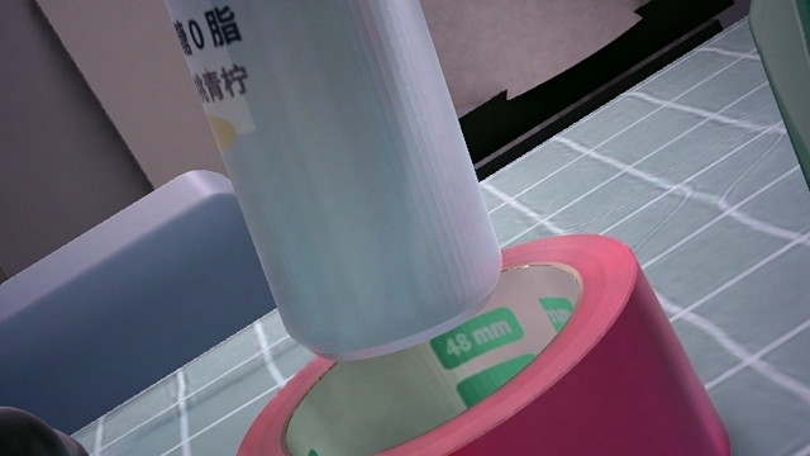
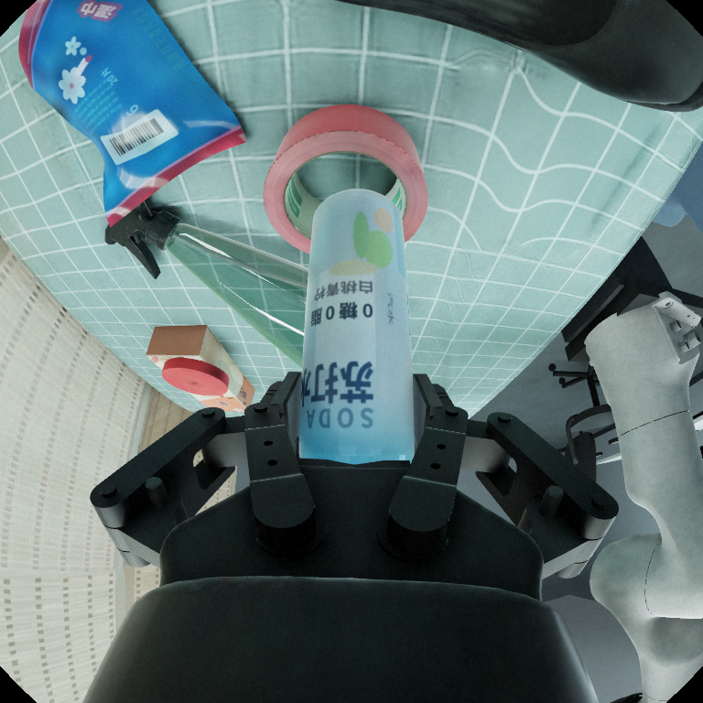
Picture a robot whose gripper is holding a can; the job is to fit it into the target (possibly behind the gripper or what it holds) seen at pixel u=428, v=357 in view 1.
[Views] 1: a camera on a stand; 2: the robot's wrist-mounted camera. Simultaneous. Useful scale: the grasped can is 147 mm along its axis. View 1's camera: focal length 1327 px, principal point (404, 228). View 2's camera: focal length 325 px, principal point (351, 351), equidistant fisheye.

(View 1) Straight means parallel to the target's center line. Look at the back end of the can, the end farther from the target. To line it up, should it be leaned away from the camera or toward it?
Toward it
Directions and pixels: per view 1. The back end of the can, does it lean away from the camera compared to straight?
Yes
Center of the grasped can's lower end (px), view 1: (403, 321)
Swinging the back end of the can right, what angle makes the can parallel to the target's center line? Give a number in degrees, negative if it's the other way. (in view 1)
-11
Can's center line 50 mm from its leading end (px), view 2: (357, 285)
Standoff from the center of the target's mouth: 7.7 mm
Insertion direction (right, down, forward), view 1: [0.49, 0.84, 0.25]
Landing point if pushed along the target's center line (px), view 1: (420, 348)
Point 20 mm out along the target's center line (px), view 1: (384, 282)
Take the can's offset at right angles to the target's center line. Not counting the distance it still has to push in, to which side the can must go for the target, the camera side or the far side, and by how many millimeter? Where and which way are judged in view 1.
To the camera side, 7.7 mm.
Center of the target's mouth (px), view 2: (345, 205)
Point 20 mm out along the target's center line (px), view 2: (343, 225)
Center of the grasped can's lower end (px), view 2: (357, 213)
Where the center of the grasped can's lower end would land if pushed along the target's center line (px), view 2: (357, 205)
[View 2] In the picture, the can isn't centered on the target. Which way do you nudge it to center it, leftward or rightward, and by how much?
Leftward, 7.7 mm
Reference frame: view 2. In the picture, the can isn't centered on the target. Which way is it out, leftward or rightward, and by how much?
Rightward, 7.7 mm
